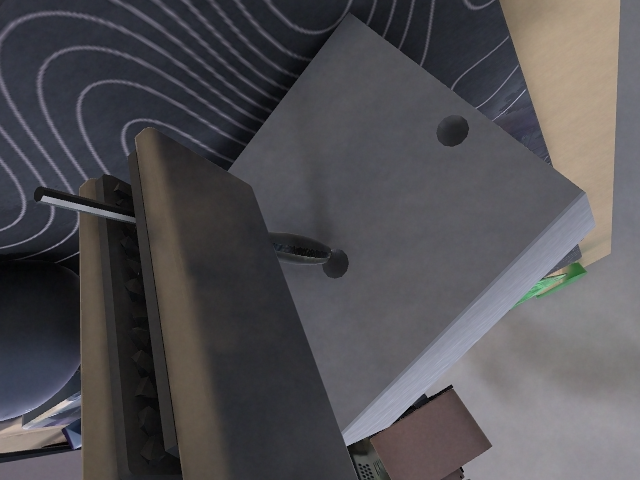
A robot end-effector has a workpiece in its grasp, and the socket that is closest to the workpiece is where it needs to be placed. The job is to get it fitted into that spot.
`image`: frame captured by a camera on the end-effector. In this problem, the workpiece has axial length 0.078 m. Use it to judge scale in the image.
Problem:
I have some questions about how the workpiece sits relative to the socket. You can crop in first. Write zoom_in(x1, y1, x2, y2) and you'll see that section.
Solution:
zoom_in(240, 210, 370, 340)
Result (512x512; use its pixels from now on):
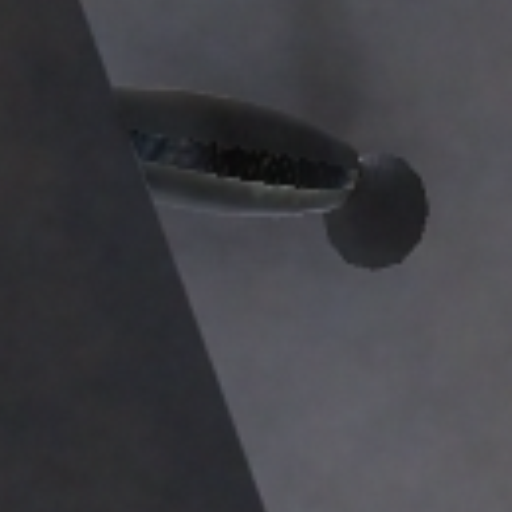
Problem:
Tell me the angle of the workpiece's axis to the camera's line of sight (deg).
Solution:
30 degrees
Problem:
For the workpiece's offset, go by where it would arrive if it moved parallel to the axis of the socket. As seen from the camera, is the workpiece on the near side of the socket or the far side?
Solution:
far
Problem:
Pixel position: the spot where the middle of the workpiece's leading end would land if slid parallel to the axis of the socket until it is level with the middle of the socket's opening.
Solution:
(342, 176)
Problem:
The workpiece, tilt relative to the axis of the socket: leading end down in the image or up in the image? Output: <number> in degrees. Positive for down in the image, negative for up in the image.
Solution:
-1
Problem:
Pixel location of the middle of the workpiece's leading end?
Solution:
(329, 173)
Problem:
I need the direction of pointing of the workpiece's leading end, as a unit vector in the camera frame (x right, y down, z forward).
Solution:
[0.49, 0.11, 0.86]
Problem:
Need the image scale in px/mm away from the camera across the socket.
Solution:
13.3
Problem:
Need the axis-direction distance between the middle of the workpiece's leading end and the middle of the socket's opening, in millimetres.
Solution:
1.8 mm
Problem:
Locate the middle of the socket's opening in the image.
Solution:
(375, 211)
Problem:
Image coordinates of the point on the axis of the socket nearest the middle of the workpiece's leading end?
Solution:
(362, 208)
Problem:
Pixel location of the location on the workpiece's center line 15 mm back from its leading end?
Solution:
(207, 150)
